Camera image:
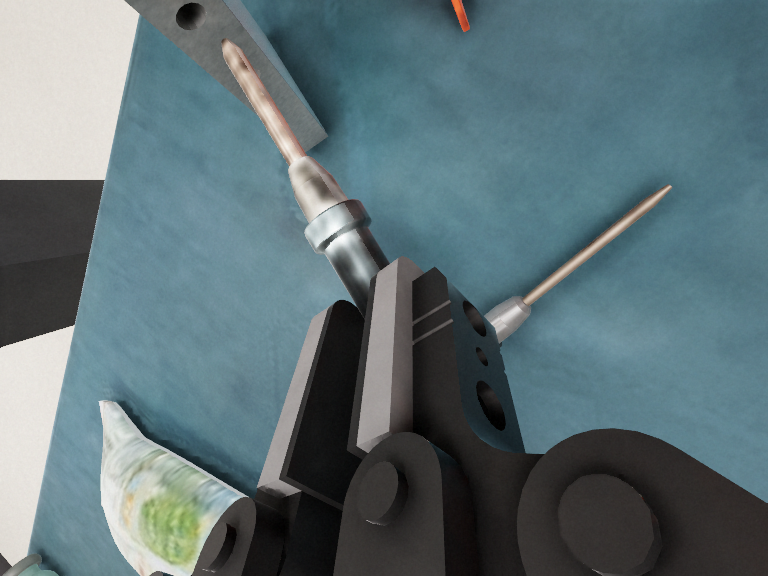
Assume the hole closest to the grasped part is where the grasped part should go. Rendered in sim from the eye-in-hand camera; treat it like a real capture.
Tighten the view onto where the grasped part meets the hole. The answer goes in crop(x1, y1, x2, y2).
crop(130, 0, 340, 210)
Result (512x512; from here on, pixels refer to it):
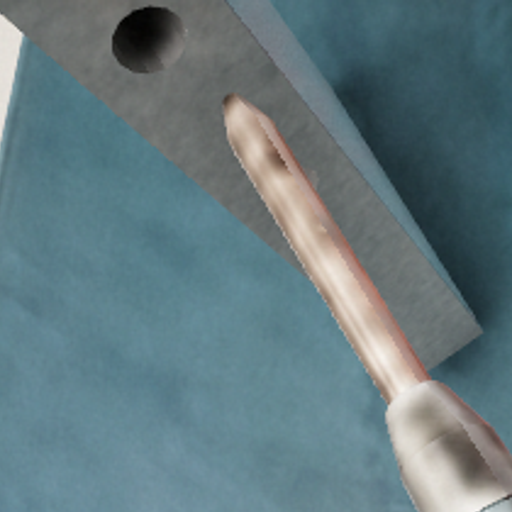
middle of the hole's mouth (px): (149, 41)
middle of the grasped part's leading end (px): (232, 102)
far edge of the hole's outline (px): (167, 67)
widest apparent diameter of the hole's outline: 76 px
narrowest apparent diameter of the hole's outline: 65 px
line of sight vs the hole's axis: 49°
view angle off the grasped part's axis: 47°
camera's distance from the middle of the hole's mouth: 10.7 cm
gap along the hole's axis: 3.7 mm
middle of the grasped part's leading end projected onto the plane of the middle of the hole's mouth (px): (211, 68)

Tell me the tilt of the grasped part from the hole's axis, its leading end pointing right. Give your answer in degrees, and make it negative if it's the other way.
+1

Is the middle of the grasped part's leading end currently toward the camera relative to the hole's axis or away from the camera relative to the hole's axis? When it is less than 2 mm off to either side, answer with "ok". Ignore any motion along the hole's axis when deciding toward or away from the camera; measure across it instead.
away

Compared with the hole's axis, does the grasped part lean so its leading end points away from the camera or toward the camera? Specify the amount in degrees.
5° away

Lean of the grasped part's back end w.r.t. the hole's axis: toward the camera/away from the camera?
toward
